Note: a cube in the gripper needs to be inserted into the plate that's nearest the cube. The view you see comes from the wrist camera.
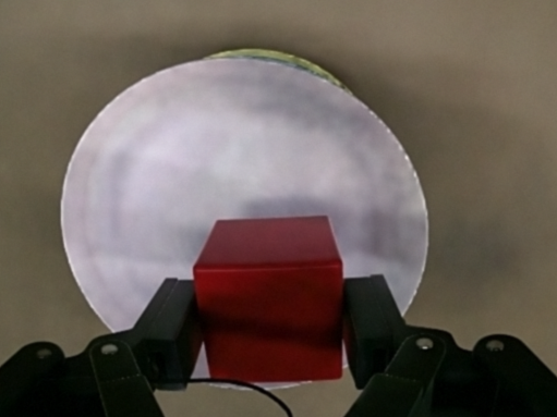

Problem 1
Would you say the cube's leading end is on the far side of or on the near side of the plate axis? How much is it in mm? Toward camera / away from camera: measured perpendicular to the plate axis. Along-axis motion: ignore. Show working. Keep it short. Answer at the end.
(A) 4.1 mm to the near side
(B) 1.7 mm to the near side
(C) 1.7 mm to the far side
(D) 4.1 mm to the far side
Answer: Leading end at (274, 269), plate at (235, 253)
Gap along the axis ≈ 15.8 mm
Pushed straight in, it lands at (275, 252)
Its miss has a component of 7.4 px to the near side
Scale that way ≈ 1.8 px/mm
Offset = 7.4 / 1.8 = 4.1 mm
So: A
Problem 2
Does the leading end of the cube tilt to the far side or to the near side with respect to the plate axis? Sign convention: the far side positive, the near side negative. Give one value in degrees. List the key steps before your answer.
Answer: Leading end at (274, 269)
30 mm back along its center line: (273, 301)
If it were straight, that would be at (272, 308)
The difference has a component of 6.5 px to the near side
At about 2.08 px/mm, that's 6.5 / 2.08 = 3.1 mm
Its back end leans asin(3.1 / 30) = 6° that way, so its leading end points to the far side
So: +6
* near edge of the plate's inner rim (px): (263, 63)
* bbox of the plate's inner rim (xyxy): [65, 61, 421, 384]
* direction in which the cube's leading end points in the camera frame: [-0.04, -0.13, 0.99]
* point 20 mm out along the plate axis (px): (230, 275)
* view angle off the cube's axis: 25 deg
